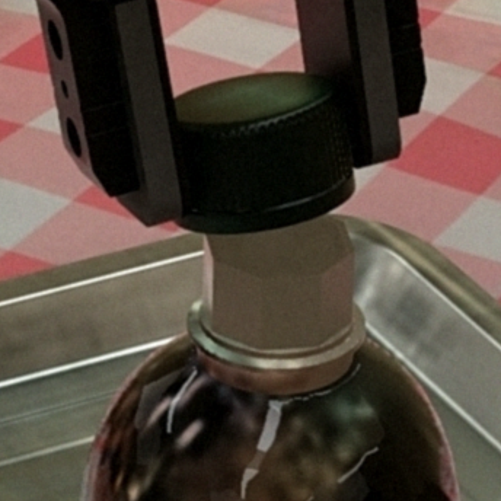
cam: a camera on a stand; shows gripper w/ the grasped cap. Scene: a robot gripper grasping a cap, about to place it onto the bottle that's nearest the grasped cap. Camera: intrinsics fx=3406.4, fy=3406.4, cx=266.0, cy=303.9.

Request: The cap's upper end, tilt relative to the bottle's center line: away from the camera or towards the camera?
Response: Away

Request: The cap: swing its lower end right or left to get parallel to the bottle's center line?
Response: Left

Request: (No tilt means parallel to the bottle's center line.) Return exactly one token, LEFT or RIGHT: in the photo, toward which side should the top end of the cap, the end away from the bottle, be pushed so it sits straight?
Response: RIGHT

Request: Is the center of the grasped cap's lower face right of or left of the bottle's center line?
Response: Left

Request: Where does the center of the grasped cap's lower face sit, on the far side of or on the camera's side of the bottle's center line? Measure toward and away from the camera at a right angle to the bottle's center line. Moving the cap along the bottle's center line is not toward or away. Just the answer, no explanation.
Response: Camera's side

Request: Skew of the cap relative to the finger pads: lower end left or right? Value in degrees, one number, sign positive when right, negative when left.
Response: -0.1

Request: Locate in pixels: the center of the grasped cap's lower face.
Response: [263, 202]

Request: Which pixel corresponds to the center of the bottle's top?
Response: [278, 240]

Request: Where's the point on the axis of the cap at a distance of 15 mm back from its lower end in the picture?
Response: [247, 112]

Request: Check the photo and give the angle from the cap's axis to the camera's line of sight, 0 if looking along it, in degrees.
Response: 72.3 degrees

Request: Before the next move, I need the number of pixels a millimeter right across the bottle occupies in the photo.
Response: 6.3

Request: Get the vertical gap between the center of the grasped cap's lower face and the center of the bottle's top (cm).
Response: 0.78 cm

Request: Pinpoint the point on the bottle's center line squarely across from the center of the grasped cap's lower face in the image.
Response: [280, 197]

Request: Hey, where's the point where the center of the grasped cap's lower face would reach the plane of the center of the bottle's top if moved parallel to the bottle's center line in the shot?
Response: [262, 245]

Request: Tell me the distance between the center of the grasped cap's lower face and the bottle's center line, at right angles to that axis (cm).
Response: 0.32 cm
